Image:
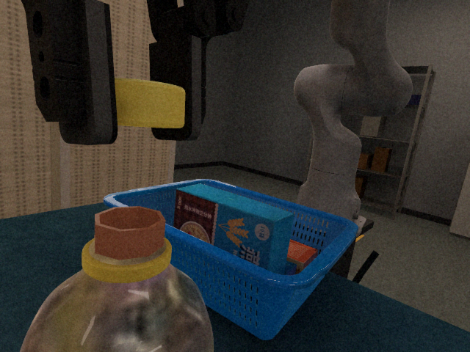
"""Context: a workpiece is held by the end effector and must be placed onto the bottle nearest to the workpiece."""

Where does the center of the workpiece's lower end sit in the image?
(141, 125)
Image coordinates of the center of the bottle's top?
(130, 217)
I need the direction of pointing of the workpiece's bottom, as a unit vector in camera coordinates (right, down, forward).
[-0.07, 0.98, 0.18]
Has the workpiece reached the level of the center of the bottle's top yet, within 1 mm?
No
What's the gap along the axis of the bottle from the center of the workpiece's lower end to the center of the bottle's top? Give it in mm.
31.8 mm
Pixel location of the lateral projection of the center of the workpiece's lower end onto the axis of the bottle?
(134, 126)
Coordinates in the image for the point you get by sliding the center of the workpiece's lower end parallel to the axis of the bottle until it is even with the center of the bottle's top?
(136, 212)
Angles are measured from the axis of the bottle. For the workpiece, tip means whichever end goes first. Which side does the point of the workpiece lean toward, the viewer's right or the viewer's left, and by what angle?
The viewer's right, 2°
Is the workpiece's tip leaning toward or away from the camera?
It's leaning toward the camera.
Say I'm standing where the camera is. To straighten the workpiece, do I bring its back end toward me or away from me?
Toward
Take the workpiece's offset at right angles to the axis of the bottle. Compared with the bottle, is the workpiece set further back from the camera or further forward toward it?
Further back
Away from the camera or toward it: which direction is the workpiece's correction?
Toward the camera.
